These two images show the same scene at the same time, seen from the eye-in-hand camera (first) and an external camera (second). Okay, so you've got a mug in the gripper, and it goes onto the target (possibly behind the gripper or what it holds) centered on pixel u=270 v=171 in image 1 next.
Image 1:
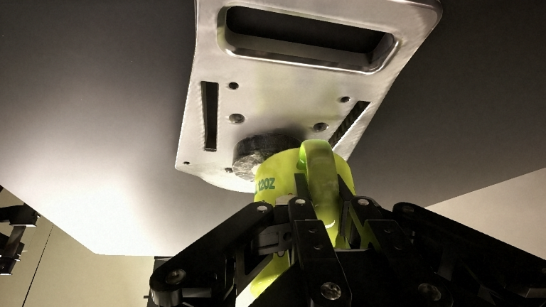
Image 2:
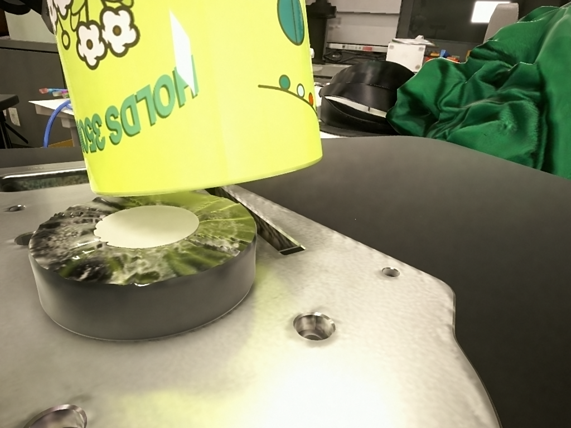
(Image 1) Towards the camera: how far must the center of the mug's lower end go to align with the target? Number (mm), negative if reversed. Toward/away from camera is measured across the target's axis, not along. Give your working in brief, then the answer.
Image 1: leading end at [302, 179], target at [270, 171]
Image 2: leading end at [212, 172], target at [152, 223]
Let g be the gap along the axis, d the offset away from image 1's camera, and s the offset to the right in image 1
s ≈ 29.5 mm
In image 1 it looks 7.6 mm out along the axis: 0.91 g + 0.41 d - 0.03 s = 7.6
In image 2 it looks 17.8 mm out along the axis: 0.91 g - 0.37 d + 0.2 s = 17.8
Solving: g = 11.3 mm, d = -4.4 mm
=> -4.4

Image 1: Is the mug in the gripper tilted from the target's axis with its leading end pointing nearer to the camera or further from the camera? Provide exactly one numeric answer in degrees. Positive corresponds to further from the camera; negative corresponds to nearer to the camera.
+14
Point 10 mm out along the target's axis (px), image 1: [270, 181]
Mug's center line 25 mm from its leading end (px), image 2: [201, 105]
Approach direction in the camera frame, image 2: [-0.06, 0.91, 0.40]
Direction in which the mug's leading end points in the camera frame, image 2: [0.13, 0.96, 0.24]
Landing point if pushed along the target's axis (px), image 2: [213, 199]
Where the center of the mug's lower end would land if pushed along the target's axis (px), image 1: [301, 167]

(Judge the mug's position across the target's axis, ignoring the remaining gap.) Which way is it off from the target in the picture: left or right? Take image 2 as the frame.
Right

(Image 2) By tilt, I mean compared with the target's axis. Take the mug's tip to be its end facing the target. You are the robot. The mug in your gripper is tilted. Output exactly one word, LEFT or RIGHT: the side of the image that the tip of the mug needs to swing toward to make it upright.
LEFT

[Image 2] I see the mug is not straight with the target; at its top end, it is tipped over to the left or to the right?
It is tipped to the left.
